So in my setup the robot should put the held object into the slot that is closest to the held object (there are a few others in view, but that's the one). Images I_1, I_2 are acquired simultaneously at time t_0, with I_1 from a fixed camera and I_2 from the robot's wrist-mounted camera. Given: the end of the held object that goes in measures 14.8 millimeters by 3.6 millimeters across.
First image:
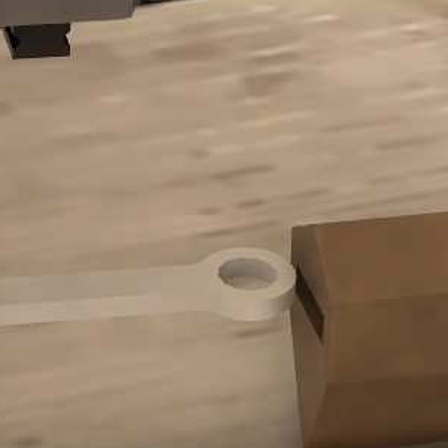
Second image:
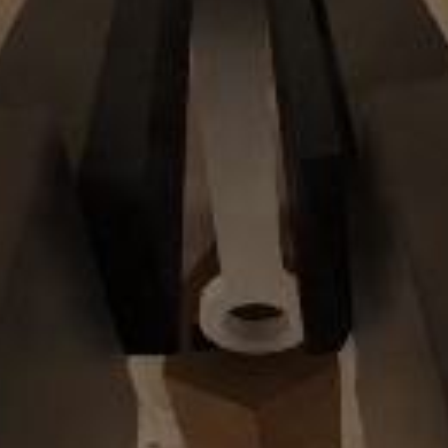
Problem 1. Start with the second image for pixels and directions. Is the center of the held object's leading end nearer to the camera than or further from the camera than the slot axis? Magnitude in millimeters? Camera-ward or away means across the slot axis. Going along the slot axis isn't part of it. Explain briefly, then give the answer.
The second image: leading end at (260, 343), slot at (248, 333)
The first image: leading end at (294, 280), slot at (309, 304)
Let g be the gap along the axis, d the offset away from the second image's camera, and s the offset to the right in the second image
s ≈ 1.4 mm
In the second image it looks -1.6 mm out along the axis: 0.59 g + 0.8 d - 0.01 s = -1.6
In the first image it looks 2.0 mm out along the axis: 0.97 g + 0.11 d + 0.21 s = 2.0
Solving: g = 2.2 mm, d = -3.6 mm
Final answer: nearer, 3.6 mm
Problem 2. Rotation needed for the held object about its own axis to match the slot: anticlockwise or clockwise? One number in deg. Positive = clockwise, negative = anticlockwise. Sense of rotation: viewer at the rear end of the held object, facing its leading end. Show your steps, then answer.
Across its leading end, its midline runs from (227, 343) to (292, 342)
Matched to the slot, that would run from (227, 345) to (292, 340)
So it's rolled about 4° clockwise
Final answer: -4
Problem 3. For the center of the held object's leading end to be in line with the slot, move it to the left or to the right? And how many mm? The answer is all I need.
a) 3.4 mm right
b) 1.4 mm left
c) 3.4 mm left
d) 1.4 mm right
b
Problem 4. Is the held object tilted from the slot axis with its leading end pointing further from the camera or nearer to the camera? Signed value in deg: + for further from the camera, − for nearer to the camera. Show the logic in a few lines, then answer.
If it were straight, the held object would be seen about 36° from end-on
It's seen about 35° from end-on
Its rear end leans 36 - 35 = 1° nearer to the camera, so its leading end points further from the camera
Final answer: 1
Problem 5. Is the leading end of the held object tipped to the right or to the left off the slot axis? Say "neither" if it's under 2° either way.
neither
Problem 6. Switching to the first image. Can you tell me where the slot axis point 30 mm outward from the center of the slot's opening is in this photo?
(117, 323)
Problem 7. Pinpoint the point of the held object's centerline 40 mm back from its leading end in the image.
(35, 299)
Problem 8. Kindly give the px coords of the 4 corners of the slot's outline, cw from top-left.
(296, 263), (323, 316), (322, 345), (295, 292)
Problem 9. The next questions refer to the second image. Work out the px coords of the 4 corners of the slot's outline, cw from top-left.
(191, 323), (304, 314), (307, 341), (191, 350)
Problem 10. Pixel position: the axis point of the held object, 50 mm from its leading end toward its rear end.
(229, 56)
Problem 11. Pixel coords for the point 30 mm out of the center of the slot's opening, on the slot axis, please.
(226, 188)
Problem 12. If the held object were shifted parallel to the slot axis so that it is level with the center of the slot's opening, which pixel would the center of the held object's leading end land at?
(261, 351)
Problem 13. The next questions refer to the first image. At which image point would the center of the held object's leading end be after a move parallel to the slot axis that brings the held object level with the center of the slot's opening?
(307, 278)
